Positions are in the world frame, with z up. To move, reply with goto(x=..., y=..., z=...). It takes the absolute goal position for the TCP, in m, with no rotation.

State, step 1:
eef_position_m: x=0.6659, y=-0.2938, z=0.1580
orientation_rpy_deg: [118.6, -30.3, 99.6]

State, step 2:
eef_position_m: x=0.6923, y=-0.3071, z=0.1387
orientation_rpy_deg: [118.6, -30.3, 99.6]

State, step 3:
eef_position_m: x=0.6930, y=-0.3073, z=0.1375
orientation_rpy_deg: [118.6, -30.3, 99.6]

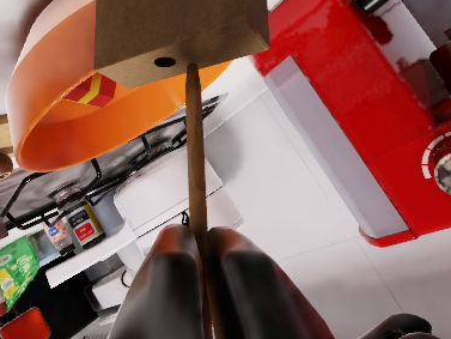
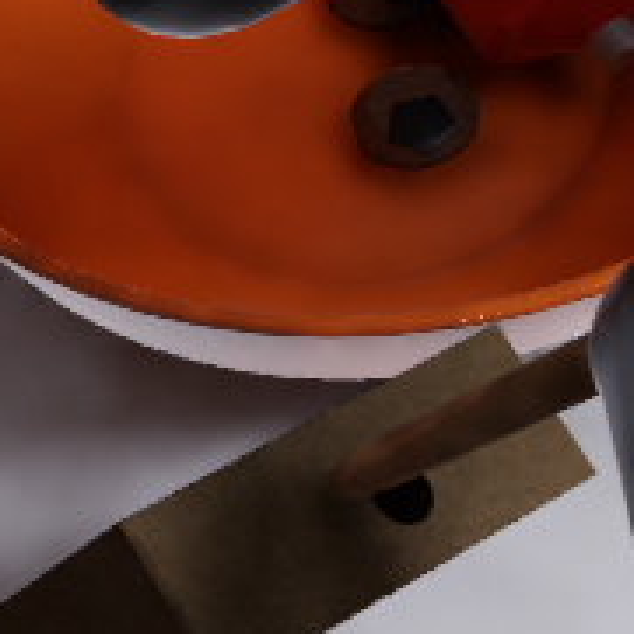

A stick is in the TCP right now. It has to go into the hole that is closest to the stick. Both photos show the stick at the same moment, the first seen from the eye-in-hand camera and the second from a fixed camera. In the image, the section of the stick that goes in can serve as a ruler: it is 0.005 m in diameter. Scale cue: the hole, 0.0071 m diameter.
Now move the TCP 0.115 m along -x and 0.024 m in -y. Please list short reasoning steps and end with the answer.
Now at x=0.6930, y=-0.3073, z=0.1375
Move by x=-0.1150, y=-0.0240, z=0.0000
x: 0.6930 - 0.1150 = 0.5780
y: -0.3073 - 0.0240 = -0.3313
z: 0.1375 + 0.0000 = 0.1375
So: goto(x=0.5780, y=-0.3313, z=0.1375)
